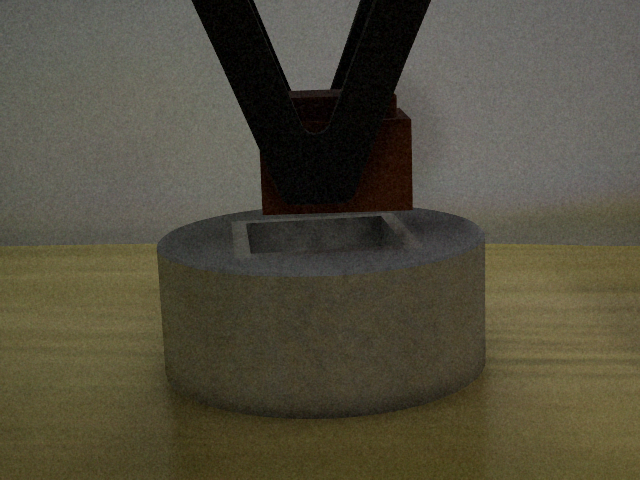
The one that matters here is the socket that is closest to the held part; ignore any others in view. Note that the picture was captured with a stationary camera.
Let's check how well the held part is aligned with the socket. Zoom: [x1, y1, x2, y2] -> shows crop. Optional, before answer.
[220, 0, 530, 310]
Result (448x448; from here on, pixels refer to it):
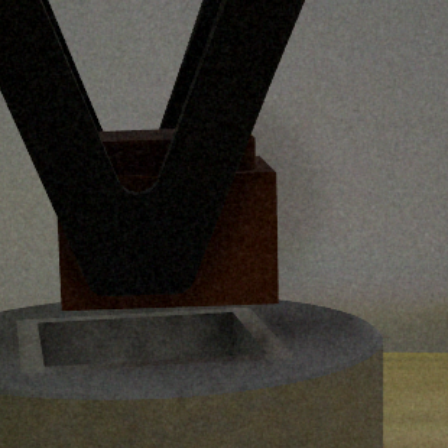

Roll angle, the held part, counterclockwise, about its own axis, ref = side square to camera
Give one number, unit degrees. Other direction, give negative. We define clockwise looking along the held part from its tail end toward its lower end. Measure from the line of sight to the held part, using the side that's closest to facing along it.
+1

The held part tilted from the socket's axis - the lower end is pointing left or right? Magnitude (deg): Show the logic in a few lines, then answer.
Lower end at x=168, y=289
20 mm back along its center line: x=164, y=161
If it were straight, that would be at x=163, y=161
The difference has a component of 0.4 px right
At about 6.52 px/mm, that's 0.4 / 6.52 = 0.1 mm
Its tail end leans asin(0.1 / 20) = 0° that way
So: 0 degrees

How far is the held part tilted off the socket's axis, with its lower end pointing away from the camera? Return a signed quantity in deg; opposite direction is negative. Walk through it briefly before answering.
If it were straight, the held part would be seen about 80° from end-on
It's seen about 81° from end-on
Its tail end leans 81 - 80 = 1° farther from the camera, so its lower end points closer to the camera
So: -1

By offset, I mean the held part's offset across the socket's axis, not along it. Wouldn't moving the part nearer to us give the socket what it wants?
Yes

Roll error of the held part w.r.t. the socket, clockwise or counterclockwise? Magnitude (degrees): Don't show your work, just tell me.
Clockwise, 6 degrees

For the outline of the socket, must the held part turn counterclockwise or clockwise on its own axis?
Counterclockwise

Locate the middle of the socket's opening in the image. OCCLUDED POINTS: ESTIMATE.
x=145, y=337

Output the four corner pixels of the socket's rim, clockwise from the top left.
x=37, y=322, x=232, y=312, x=267, y=353, x=44, y=366

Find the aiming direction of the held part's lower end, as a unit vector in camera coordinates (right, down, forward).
[0.03, 0.98, 0.20]

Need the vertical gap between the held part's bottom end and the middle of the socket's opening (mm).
7.0 mm

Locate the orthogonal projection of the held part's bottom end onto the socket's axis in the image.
x=143, y=293

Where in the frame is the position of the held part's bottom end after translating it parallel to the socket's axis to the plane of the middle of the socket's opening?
x=169, y=333

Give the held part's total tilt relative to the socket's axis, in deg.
1 degree
